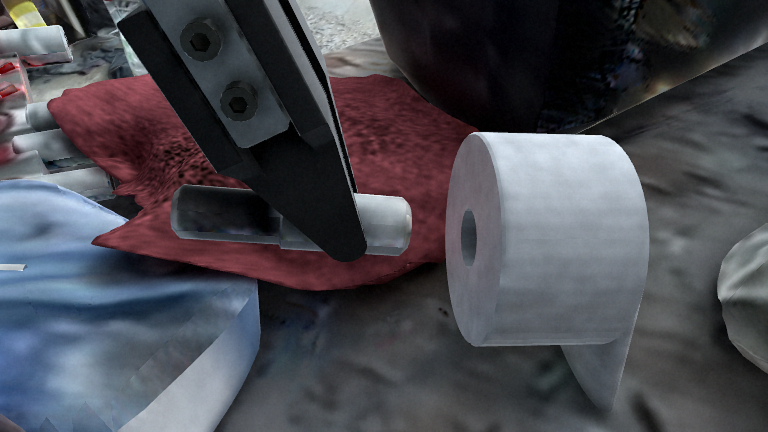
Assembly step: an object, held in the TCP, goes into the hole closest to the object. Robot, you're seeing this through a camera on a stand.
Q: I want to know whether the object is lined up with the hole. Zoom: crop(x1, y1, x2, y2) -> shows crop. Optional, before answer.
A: crop(160, 62, 530, 432)
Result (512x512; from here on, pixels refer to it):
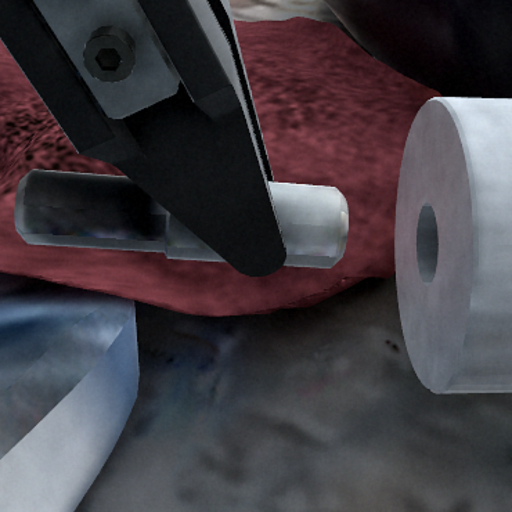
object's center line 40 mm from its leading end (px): [81, 210]
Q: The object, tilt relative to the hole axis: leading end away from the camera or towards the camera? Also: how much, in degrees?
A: away, 3°
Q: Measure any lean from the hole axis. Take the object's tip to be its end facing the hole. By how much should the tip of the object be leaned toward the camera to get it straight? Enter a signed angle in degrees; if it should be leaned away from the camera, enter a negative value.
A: 3°
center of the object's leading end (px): [341, 228]
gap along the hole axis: 14.5 mm
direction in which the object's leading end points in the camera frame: [0.98, 0.07, 0.16]
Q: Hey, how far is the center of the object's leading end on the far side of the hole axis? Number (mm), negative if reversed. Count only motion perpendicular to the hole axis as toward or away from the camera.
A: -2.3
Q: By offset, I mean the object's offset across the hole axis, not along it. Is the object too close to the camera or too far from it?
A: Too close
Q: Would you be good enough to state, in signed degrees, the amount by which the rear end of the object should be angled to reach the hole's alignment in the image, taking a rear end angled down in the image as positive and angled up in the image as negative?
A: +4°
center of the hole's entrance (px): [426, 244]
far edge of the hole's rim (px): [416, 243]
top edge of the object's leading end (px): [344, 187]
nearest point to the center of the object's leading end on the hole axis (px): [339, 243]
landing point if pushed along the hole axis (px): [430, 228]
